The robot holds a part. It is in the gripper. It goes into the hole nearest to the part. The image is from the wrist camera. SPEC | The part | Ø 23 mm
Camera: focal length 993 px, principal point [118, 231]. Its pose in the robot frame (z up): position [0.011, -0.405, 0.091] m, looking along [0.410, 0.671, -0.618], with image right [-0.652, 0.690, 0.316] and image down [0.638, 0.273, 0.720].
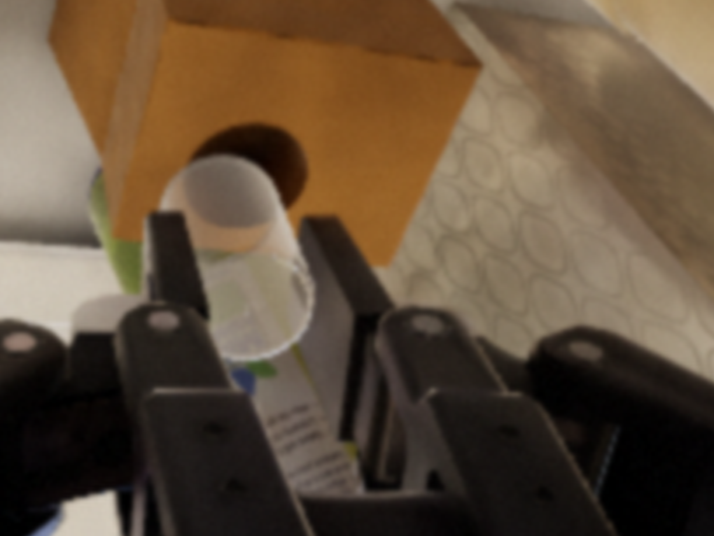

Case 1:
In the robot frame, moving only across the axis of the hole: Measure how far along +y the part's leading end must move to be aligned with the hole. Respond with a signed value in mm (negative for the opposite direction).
1.8

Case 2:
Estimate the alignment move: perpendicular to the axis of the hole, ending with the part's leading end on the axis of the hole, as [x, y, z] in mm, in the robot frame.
[-6.9, 1.8, 0.6]

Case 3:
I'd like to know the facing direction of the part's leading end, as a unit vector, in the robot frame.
[0.12, 0.45, -0.89]

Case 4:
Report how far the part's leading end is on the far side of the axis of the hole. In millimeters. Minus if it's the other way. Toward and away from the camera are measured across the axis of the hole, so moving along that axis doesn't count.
1.9

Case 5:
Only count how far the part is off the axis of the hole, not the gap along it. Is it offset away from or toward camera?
Away

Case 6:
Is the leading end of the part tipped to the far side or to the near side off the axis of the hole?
Far side

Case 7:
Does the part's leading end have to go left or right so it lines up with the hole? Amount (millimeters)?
Right, 6.9 mm

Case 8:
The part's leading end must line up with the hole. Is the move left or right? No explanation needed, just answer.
Right

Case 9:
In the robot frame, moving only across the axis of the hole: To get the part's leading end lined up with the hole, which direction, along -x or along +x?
-x

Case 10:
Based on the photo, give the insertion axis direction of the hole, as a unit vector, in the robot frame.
[0.00, 0.30, -0.95]

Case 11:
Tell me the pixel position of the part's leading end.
[218, 210]

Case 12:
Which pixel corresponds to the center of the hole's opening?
[245, 178]

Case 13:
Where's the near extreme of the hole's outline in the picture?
[230, 127]

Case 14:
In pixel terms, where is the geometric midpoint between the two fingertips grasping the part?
[237, 259]

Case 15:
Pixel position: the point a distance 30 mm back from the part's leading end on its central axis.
[243, 286]

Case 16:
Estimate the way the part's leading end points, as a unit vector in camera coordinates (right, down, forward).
[-0.05, -0.44, 0.90]

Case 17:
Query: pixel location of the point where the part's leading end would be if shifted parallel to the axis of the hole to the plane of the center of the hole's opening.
[214, 196]

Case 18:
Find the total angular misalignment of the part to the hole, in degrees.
11 degrees
